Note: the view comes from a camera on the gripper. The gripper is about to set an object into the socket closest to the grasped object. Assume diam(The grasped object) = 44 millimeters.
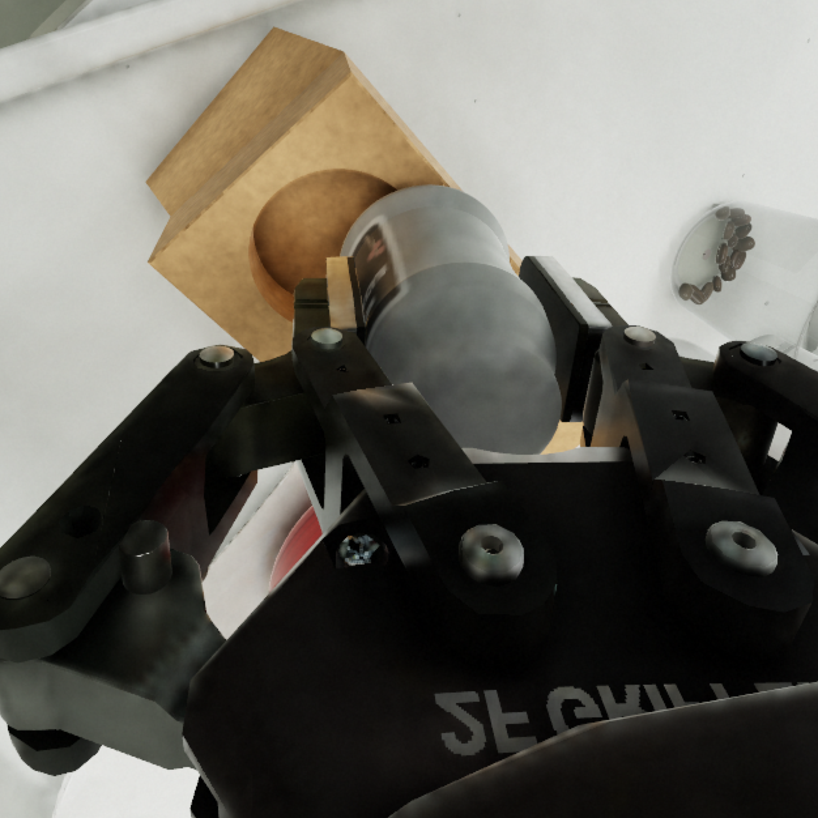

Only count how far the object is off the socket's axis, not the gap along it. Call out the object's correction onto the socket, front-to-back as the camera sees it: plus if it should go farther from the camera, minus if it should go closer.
-6.5 mm
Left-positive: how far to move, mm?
21.0 mm
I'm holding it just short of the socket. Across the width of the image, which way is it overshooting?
To the right.
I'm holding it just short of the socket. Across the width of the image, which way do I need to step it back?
To the left.
